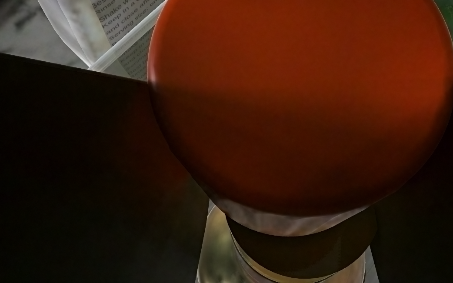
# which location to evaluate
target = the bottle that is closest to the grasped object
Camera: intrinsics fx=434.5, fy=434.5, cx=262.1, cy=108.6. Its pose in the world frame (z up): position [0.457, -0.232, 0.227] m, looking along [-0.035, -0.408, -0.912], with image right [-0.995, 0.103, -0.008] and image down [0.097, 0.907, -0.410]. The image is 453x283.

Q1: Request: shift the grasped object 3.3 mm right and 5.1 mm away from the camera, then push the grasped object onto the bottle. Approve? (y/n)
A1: No. That move goes the wrong way. Swing the grasped object's upper end 5 deg away from the camera, pivoting on its leading end. Shift the grasped object 3.3 mm right and 5.1 mm towards the camera. Then guide it straight on.

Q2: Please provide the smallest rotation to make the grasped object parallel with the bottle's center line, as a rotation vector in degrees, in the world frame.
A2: [5, 0, 0]

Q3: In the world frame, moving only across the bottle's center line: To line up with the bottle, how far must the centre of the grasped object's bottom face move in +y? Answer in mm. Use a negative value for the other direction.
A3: +5.9

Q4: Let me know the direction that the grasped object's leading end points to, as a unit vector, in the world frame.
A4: [0.00, -0.09, -1.00]

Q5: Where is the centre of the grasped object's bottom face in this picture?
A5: [287, 134]

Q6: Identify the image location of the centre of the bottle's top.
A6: [302, 193]

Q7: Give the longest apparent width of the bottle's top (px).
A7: 162 px

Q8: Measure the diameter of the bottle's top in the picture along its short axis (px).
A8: 155 px

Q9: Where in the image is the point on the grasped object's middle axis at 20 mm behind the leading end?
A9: [301, 62]

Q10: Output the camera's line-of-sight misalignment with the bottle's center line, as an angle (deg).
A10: 14 deg

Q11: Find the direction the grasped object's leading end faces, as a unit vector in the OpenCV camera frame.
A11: [0.00, 0.33, 0.94]

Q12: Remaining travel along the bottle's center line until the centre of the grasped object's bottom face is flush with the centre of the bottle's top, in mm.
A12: Unclear when looking along the axis: about 1 to 12 mm. A look from the side would help.

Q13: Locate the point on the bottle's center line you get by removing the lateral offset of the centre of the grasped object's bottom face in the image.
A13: [306, 180]

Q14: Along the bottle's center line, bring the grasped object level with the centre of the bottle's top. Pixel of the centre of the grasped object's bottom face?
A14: [285, 151]

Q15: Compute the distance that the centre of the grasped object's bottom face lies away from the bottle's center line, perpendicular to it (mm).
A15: 6.0 mm
